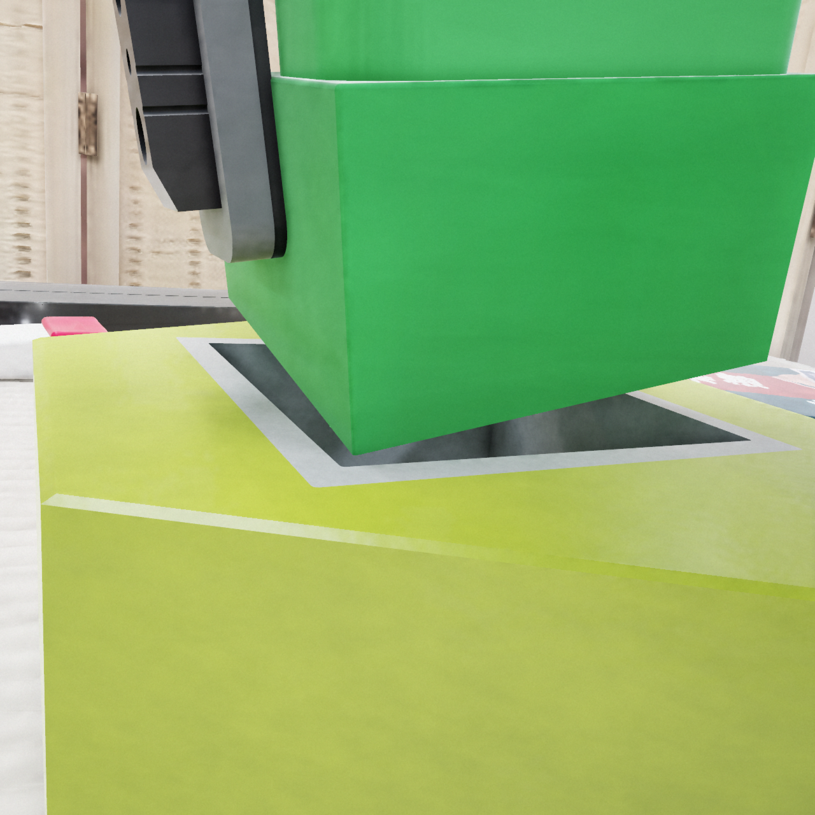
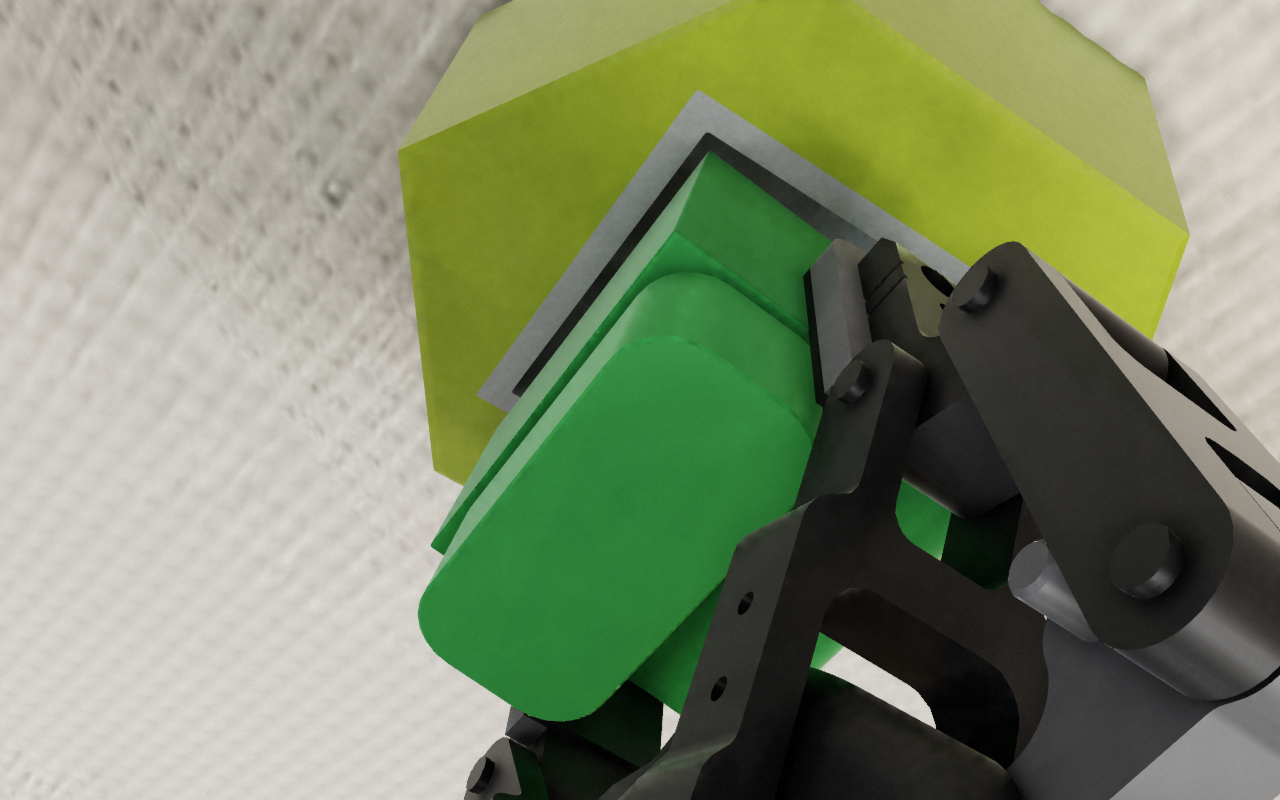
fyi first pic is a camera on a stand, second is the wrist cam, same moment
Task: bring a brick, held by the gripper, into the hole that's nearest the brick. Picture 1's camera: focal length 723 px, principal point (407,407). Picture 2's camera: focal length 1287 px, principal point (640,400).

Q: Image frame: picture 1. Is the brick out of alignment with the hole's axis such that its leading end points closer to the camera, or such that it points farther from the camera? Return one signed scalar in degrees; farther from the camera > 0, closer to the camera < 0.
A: 12
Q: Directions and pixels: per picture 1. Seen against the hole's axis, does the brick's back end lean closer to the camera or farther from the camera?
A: Closer
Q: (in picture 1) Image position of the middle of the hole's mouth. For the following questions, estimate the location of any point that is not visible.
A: (451,386)
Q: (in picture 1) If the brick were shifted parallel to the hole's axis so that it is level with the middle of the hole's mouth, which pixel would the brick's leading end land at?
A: (458,387)
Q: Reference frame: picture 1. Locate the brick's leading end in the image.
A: (466,325)
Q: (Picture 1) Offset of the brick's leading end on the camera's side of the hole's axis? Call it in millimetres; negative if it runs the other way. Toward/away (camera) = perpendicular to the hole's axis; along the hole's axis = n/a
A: 0
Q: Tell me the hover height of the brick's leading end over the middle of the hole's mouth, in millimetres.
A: 10
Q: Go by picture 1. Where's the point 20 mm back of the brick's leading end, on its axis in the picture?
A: (470,197)
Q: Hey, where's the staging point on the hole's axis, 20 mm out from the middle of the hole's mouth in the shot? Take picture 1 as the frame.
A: (467,263)
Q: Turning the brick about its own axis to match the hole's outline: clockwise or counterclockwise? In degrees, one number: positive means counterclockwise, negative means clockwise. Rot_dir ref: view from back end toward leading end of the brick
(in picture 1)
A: 2
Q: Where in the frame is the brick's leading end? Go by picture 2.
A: (748,410)
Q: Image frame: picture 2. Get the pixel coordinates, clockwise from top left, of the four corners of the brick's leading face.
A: (709,149), (1027,389), (781,629), (494,429)
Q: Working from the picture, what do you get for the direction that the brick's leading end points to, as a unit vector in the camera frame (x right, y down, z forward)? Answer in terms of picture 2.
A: [0.17, -0.45, 0.88]
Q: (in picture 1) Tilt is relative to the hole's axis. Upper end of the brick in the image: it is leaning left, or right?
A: left
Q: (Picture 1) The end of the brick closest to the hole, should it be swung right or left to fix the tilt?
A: It should be swung left.
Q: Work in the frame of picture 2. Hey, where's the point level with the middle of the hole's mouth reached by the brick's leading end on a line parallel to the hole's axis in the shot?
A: (754,371)
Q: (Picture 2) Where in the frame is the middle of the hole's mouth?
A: (760,370)
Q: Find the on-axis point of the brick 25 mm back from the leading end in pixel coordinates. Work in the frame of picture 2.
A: (732,487)
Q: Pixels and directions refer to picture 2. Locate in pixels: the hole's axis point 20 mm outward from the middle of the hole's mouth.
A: (749,449)
